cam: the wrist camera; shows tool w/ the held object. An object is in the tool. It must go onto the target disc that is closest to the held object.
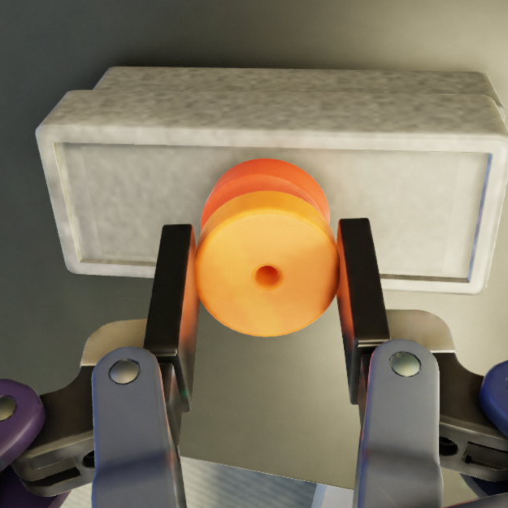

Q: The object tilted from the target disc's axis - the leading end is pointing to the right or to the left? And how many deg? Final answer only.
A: Left, 7.1 deg
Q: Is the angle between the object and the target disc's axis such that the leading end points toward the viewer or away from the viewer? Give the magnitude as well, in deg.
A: Away, 5.6 deg
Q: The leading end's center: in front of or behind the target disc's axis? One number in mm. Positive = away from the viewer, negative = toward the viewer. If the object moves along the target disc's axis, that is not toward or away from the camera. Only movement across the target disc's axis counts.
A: -2.2
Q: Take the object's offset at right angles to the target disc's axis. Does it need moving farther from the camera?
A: Yes.
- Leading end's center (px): (266, 254)
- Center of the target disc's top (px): (262, 234)
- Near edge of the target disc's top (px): (277, 177)
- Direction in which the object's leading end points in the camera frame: [0.00, -0.49, 0.87]
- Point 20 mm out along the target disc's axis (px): (251, 275)
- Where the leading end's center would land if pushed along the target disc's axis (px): (272, 229)
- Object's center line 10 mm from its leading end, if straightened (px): (260, 276)
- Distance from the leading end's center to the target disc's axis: 3.0 mm
